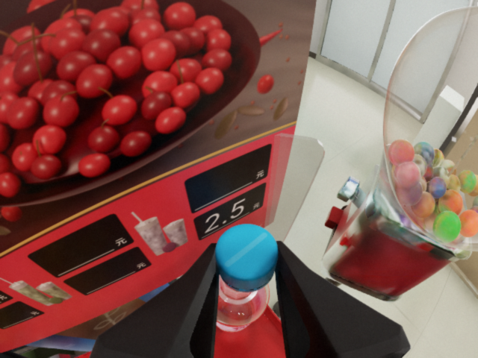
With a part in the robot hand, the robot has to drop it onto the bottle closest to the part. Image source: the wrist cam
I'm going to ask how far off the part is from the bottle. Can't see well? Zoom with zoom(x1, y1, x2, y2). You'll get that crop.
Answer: zoom(200, 210, 310, 320)
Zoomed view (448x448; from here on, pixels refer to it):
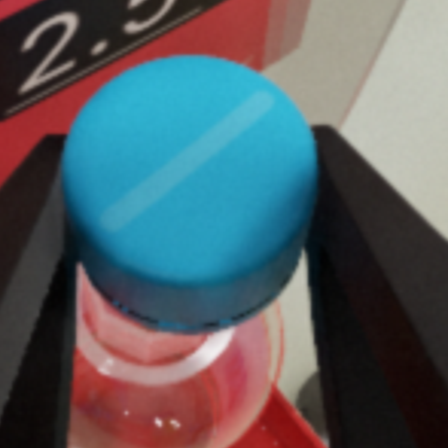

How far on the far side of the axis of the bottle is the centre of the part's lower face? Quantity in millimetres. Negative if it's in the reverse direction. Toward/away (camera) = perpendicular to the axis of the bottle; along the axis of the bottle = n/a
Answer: -2.4

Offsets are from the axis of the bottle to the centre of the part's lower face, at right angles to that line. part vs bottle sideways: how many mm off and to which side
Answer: 3.2 mm, right

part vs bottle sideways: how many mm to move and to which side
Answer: 3.2 mm, left

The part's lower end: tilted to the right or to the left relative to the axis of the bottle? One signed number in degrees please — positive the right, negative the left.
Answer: 5
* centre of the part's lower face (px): x=189, y=225
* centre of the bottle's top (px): x=156, y=270
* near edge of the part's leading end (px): x=166, y=333
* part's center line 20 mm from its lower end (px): x=189, y=161
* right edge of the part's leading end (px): x=304, y=243
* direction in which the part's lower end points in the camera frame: [0.03, 0.68, 0.74]
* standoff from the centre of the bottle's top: 31.9 mm
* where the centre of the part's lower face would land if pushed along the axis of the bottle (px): x=173, y=288
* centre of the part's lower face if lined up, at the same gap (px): x=169, y=203
